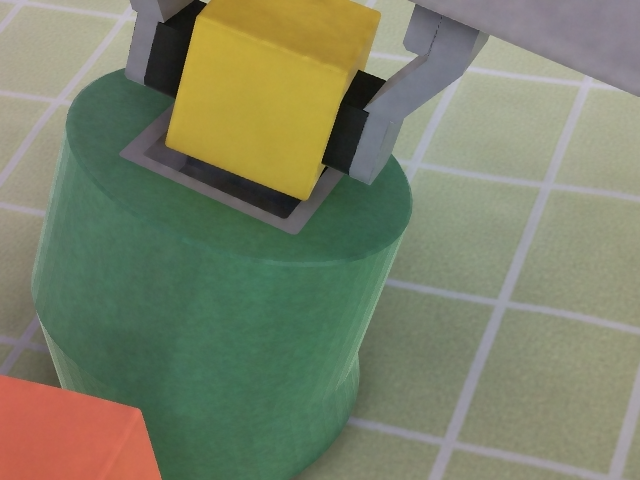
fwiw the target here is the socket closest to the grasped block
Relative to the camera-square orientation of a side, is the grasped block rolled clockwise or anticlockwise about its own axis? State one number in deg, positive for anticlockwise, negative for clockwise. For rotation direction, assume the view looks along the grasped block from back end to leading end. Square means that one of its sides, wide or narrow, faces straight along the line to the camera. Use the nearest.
-8
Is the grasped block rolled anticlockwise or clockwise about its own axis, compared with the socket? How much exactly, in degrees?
5° anticlockwise
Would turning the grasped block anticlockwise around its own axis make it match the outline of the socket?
No
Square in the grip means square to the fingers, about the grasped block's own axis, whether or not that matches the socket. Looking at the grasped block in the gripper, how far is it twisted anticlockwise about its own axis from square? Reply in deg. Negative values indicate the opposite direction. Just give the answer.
6
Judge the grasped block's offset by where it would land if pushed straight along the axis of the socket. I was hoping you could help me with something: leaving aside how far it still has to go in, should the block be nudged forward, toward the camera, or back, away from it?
forward
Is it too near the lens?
No
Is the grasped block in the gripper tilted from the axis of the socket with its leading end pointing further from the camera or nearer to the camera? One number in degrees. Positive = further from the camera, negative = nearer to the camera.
0
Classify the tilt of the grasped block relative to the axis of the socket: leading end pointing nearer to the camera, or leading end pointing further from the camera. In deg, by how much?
0°
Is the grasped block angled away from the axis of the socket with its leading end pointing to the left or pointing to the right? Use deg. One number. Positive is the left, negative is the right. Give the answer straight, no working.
0
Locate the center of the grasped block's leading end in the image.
(256, 140)
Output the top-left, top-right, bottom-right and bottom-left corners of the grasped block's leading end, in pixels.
(211, 82), (343, 134), (306, 204), (162, 147)
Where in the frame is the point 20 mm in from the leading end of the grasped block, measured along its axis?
(280, 66)
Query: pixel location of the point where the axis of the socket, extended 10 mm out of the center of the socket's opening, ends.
(255, 116)
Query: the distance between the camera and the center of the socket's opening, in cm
32.9 cm
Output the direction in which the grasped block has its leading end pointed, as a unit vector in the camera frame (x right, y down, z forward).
[-0.28, 0.79, 0.55]
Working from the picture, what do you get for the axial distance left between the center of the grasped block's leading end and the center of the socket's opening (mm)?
0.7
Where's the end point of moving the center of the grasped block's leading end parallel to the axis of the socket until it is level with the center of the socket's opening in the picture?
(256, 143)
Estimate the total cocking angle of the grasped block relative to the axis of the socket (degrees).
0
